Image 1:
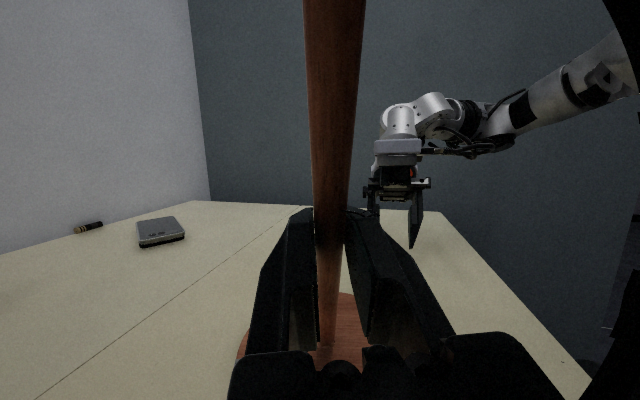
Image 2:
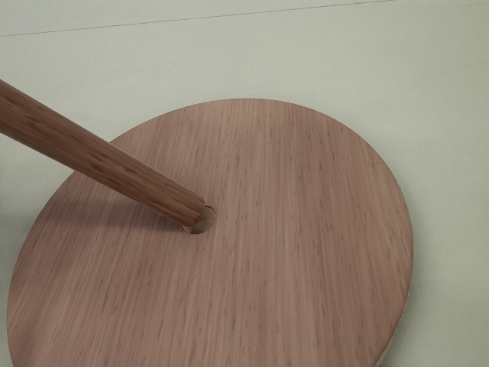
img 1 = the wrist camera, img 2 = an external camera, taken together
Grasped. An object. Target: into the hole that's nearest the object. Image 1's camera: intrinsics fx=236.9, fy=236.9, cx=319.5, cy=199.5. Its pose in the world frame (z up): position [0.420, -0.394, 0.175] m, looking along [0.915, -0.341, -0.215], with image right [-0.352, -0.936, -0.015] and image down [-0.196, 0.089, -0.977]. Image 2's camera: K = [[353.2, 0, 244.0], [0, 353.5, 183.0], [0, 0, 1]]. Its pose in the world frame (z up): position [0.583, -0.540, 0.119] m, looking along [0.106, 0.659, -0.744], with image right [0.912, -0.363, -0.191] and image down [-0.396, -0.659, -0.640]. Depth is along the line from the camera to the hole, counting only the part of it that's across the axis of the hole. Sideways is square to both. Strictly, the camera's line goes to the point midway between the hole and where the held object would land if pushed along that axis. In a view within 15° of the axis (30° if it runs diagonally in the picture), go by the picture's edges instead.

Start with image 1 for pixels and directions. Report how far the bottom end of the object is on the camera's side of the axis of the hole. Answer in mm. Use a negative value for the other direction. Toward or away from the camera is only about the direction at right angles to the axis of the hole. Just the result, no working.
-0.2
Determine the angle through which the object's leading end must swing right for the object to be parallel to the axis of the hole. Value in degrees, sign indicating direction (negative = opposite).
0
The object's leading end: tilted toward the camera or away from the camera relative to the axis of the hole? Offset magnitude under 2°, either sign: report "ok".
away
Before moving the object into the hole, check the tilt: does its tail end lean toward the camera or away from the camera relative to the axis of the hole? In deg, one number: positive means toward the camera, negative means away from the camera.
33
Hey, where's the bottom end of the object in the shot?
(327, 336)
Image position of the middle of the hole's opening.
(326, 341)
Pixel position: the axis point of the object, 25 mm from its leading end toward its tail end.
(327, 326)
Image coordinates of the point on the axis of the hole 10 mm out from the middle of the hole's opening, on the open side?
(326, 331)
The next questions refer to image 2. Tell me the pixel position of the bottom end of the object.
(194, 212)
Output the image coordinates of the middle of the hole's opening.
(198, 218)
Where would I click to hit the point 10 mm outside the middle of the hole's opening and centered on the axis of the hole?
(190, 202)
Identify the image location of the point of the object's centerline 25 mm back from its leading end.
(133, 179)
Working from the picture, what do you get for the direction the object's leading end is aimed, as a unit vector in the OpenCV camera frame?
[0.70, 0.46, 0.55]
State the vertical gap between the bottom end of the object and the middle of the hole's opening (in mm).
5.2
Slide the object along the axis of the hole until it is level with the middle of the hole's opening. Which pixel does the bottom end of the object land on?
(198, 220)
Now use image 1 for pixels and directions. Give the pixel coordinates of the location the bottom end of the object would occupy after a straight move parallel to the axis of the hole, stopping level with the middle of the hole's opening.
(327, 341)
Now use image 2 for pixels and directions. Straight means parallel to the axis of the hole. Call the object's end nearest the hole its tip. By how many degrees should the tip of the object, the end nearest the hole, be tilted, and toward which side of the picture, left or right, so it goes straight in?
30° to the left
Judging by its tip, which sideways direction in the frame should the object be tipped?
Left
